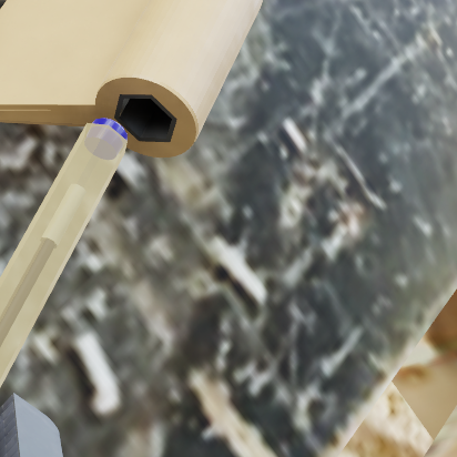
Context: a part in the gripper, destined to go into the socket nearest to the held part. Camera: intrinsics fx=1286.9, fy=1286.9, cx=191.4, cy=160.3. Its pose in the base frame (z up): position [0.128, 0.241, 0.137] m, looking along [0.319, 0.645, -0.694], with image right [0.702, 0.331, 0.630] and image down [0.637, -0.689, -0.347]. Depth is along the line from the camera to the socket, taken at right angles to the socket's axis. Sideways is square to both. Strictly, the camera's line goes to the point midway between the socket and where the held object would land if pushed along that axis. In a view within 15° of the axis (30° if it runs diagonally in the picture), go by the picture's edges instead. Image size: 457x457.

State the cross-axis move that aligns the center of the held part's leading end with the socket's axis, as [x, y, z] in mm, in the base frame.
[4.3, 0.0, -0.5]
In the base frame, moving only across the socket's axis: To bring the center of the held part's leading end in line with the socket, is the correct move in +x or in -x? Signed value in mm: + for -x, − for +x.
-4.3
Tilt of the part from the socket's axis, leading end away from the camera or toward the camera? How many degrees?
toward, 8°
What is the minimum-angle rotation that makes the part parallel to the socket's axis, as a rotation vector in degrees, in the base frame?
[-8, 0, -3]
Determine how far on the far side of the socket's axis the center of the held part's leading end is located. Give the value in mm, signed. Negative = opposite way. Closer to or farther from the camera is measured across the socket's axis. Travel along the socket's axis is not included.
-1.9
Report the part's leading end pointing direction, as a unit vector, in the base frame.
[-0.05, 0.99, 0.13]
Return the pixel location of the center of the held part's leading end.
(111, 128)
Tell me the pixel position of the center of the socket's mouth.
(145, 118)
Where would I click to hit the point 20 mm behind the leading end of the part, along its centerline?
(54, 232)
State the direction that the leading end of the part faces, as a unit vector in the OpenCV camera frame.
[0.37, -0.76, 0.53]
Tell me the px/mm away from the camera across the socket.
4.2
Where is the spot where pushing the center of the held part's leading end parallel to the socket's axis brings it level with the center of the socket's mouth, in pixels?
(127, 99)
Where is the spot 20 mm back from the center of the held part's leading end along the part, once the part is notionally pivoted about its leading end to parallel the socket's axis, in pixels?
(59, 222)
